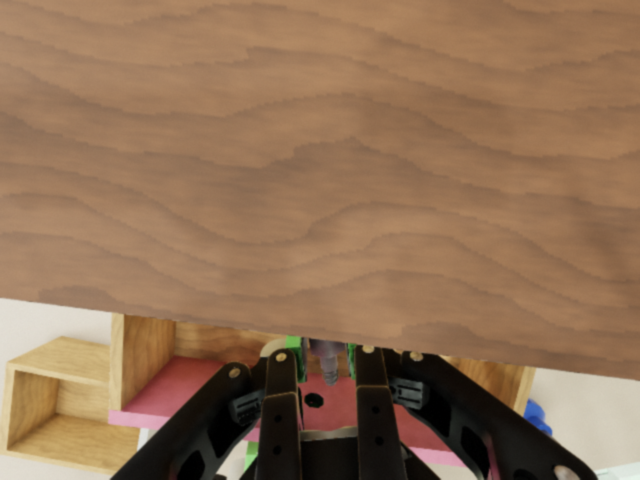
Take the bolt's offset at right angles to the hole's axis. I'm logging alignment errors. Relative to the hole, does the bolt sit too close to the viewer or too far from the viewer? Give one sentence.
It sits too far from the viewer.

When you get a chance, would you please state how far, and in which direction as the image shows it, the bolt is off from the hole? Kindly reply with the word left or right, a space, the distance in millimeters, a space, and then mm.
right 8.5 mm

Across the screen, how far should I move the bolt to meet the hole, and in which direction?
8.5 mm to the left

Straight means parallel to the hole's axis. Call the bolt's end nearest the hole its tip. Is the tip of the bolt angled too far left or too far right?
Too far right

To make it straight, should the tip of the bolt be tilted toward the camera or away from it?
The tip should be tilted 3° toward the camera.

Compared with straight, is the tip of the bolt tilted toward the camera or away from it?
The tip is tilted 3° away from the camera.

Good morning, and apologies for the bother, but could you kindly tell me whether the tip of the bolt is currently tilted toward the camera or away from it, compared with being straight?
Away
